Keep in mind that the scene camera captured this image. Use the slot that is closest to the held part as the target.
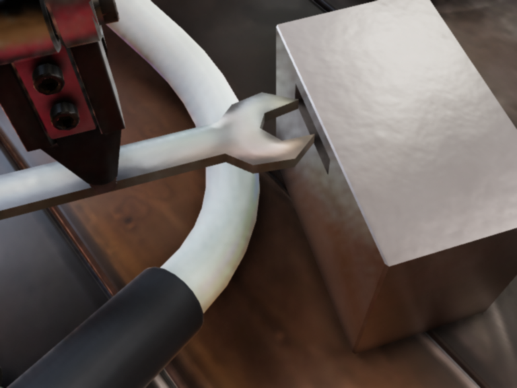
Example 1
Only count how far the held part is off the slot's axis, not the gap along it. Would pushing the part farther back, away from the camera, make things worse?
No
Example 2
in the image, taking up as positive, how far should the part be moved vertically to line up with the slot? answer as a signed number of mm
-2 mm
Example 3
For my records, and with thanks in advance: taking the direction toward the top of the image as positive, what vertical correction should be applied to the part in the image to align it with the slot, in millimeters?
-2 mm
